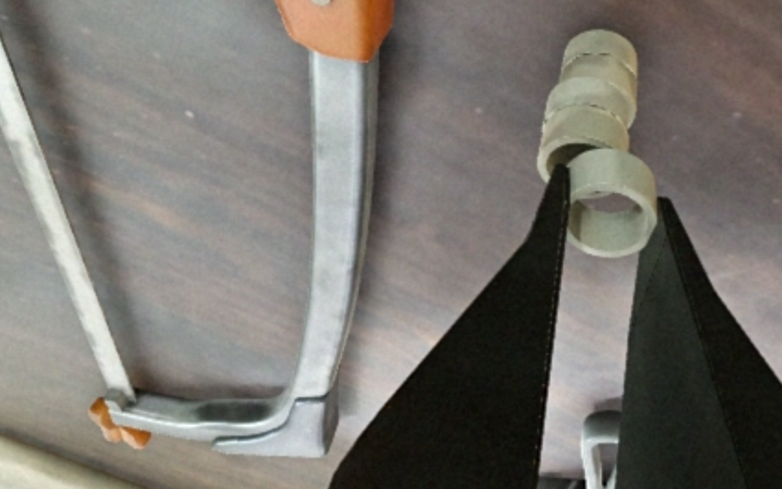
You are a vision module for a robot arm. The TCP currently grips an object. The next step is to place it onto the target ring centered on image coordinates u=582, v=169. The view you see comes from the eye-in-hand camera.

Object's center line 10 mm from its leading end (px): (606, 220)
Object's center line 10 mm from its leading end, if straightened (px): (605, 223)
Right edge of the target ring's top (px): (627, 174)
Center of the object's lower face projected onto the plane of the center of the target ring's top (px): (608, 172)
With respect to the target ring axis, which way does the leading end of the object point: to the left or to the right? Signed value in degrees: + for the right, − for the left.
-0.9
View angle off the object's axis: 45.1°
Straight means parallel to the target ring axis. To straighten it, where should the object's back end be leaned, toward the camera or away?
It should be leaned away from the camera.
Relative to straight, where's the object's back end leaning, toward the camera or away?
It's leaning toward the camera.
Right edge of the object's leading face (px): (655, 189)
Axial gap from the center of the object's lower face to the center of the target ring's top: 3.4 mm
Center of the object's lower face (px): (608, 184)
